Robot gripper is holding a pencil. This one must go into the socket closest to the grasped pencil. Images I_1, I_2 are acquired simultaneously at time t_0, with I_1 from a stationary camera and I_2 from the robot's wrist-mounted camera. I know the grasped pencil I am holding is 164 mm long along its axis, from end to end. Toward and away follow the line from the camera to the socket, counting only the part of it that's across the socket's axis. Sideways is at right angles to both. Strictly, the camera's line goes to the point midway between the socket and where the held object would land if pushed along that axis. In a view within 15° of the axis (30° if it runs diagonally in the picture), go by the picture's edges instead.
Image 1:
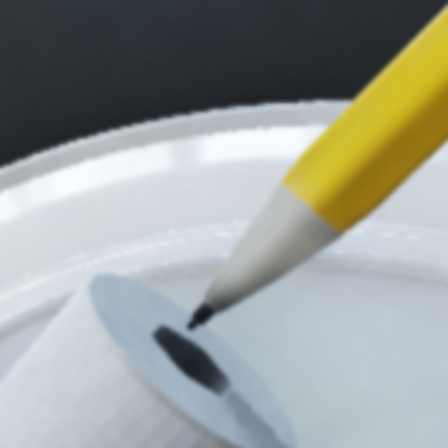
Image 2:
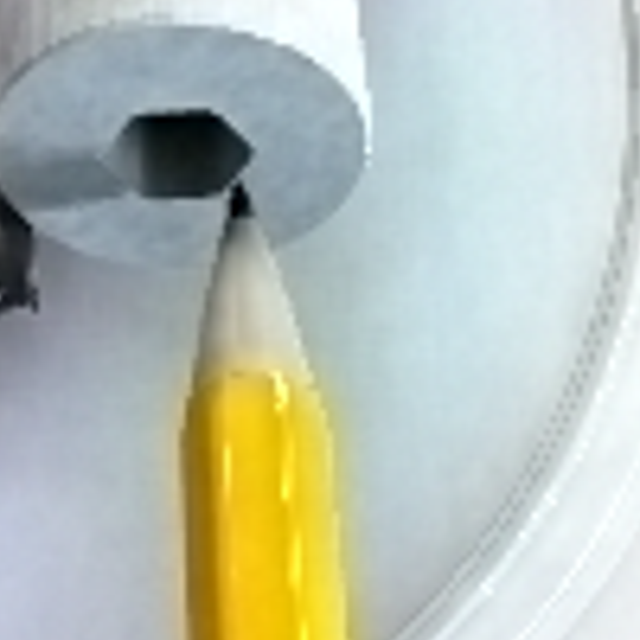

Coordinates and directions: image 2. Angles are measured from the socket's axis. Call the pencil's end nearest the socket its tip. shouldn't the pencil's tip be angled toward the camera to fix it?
no
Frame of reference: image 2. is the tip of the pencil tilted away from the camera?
no
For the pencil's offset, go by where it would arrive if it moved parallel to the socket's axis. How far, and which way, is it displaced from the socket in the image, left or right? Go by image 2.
3 mm right
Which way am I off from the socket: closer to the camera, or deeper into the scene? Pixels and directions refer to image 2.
Deeper into the scene.
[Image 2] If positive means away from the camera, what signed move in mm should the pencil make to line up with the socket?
-2 mm
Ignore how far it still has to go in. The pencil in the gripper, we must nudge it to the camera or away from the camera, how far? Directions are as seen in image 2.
To the camera, 2 mm.
